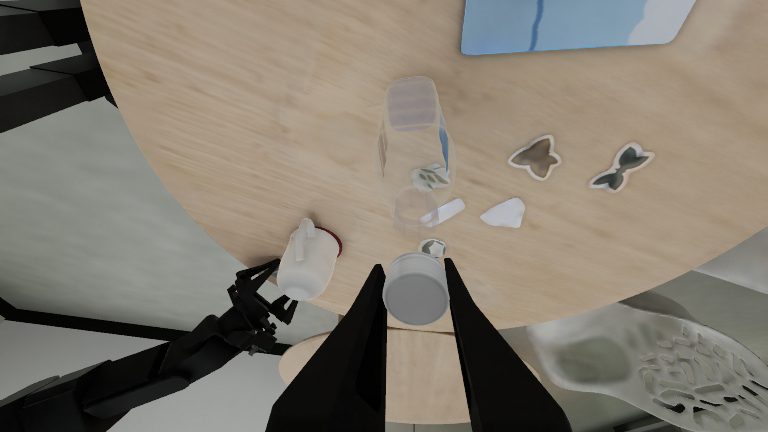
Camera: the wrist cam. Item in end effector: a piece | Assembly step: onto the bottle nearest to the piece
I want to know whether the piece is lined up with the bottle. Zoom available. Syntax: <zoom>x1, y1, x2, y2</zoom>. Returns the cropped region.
<zoom>330, 170, 490, 330</zoom>
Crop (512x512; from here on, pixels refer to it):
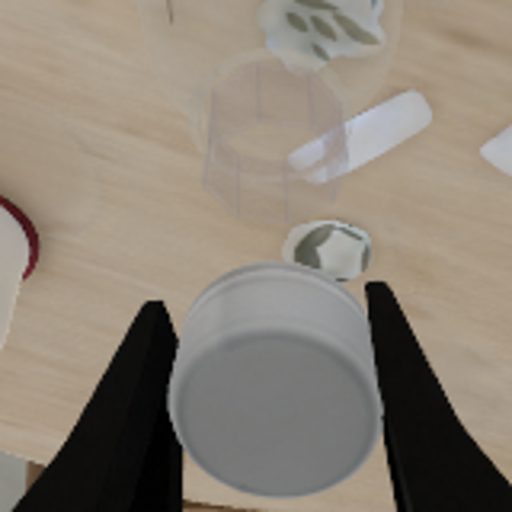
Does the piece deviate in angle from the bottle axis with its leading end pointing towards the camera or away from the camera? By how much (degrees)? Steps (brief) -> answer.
If it were straight, the piece would be seen about 53° from end-on
It's seen about 33° from end-on
Its tail end leans 53 - 33 = 20° towards the camera, so its leading end points away from the camera
=> away, 20 degrees
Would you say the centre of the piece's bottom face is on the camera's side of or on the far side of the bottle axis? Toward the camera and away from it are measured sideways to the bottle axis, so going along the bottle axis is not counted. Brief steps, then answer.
Leading end at [276, 338], bottle at [273, 174]
Gap along the axis ≈ 24.8 mm
Pushed straight on, it lands at [274, 233]
Its miss has a component of 58.4 px away from the camera
Scale that way ≈ 3.81 px/mm
Offset = 58.4 / 3.81 = 15.3 mm
=> far side
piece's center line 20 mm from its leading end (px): [274, 412]
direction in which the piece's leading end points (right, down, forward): [0.13, -0.35, 0.93]
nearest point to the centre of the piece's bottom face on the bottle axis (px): [276, 279]
